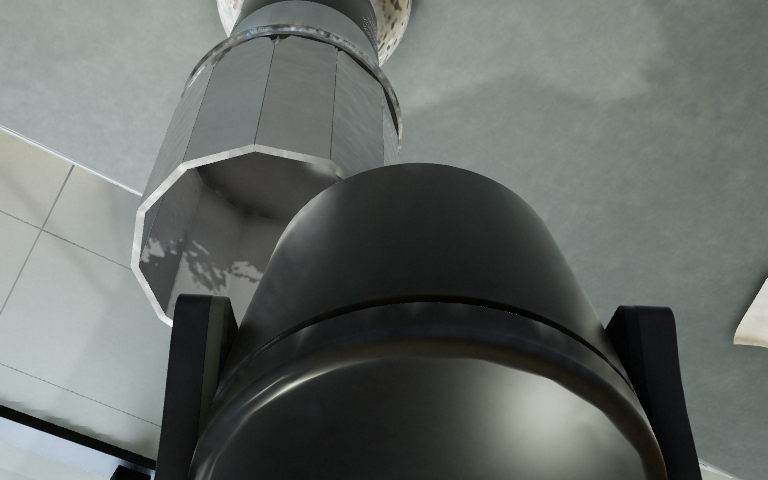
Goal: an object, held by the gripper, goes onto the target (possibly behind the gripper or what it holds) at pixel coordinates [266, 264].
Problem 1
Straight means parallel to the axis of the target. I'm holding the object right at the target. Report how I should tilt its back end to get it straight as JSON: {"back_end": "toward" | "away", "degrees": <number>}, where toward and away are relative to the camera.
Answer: {"back_end": "away", "degrees": 4}

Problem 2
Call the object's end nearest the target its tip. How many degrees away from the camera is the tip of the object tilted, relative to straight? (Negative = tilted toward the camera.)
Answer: 4°

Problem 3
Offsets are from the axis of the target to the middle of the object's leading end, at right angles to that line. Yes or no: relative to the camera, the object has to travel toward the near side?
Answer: No

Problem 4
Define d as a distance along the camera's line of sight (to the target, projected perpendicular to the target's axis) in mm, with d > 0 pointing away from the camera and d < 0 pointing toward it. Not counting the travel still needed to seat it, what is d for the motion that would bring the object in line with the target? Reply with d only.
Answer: 3.8

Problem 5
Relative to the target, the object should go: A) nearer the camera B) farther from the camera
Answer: B

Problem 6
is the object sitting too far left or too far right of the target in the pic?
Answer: too far right

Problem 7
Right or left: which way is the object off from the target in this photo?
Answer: It's off to the right.

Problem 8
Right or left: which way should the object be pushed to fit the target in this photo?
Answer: It should be pushed to the left.
